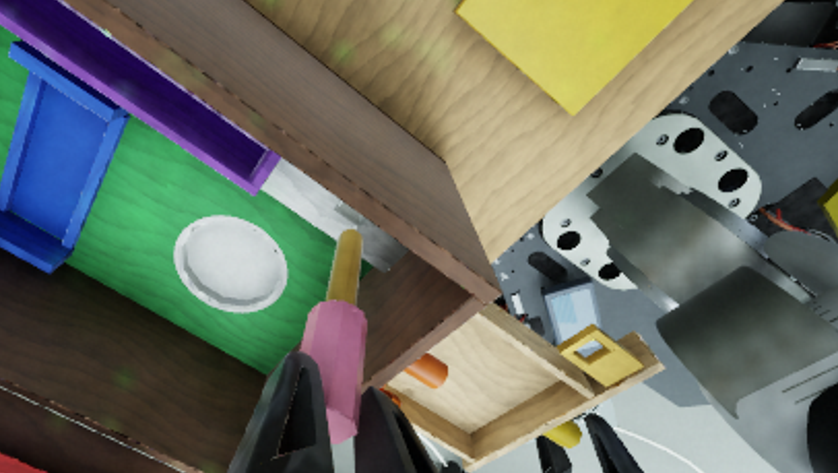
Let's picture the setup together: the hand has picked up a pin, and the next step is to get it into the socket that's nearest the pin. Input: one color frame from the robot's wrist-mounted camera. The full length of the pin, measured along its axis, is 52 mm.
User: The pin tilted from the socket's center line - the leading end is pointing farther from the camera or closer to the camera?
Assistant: closer
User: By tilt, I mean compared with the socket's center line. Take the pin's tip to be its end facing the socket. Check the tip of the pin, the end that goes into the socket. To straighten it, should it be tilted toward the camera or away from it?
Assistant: Away from it
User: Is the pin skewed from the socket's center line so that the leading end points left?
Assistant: no
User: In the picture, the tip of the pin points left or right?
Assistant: right
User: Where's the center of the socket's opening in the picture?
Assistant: [357, 206]
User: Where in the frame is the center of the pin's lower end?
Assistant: [351, 233]
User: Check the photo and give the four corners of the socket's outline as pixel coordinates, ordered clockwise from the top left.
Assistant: [354, 186], [378, 204], [359, 225], [335, 209]
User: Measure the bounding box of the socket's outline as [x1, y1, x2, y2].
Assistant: [335, 186, 378, 225]
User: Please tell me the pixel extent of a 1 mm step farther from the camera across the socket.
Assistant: 3.4
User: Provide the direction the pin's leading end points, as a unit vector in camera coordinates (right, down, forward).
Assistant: [0.15, -0.64, 0.75]
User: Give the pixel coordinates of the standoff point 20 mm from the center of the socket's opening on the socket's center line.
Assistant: [354, 243]
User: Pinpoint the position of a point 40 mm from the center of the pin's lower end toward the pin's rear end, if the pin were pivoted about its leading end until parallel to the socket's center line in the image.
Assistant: [341, 344]
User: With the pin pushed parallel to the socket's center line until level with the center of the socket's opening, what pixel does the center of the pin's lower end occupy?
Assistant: [353, 214]
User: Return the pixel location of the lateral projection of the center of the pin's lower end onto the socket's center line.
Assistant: [355, 225]
